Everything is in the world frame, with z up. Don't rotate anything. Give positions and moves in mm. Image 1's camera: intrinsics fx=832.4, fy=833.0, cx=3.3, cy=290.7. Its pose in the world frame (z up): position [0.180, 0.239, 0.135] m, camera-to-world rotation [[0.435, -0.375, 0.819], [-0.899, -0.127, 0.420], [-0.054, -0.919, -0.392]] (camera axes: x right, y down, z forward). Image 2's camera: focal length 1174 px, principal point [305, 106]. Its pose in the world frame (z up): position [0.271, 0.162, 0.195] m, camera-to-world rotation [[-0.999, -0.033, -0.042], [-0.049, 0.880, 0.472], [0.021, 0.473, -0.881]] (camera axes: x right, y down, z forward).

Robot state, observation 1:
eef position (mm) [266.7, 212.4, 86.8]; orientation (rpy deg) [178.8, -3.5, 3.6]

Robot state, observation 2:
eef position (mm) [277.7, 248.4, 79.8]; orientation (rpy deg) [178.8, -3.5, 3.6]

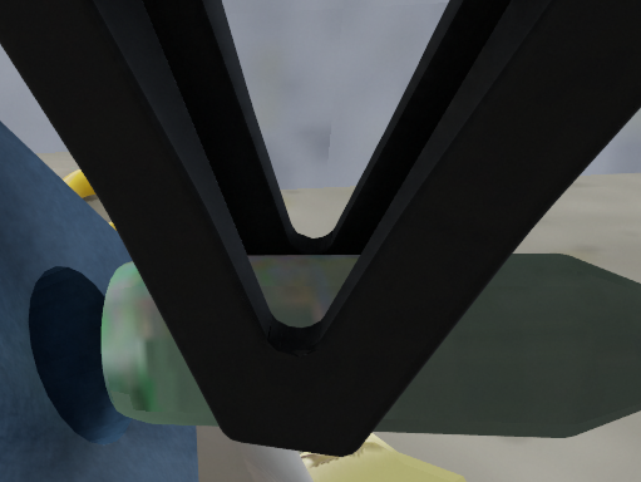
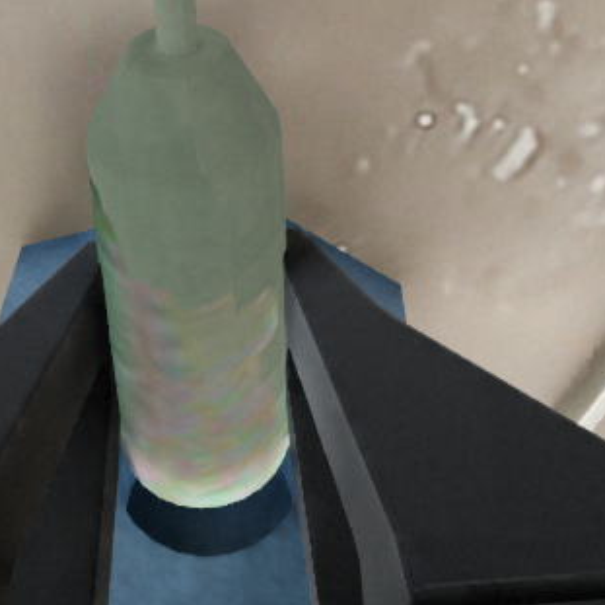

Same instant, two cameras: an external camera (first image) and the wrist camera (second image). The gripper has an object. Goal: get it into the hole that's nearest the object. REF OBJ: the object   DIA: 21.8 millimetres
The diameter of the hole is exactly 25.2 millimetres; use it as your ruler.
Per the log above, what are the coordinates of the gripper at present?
[277.7, 248.4, 79.8]
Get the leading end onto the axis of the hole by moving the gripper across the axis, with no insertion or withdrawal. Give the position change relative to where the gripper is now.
[-0.3, -0.1, -0.2]
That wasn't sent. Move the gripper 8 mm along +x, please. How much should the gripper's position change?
[8.0, 0.0, 0.0]
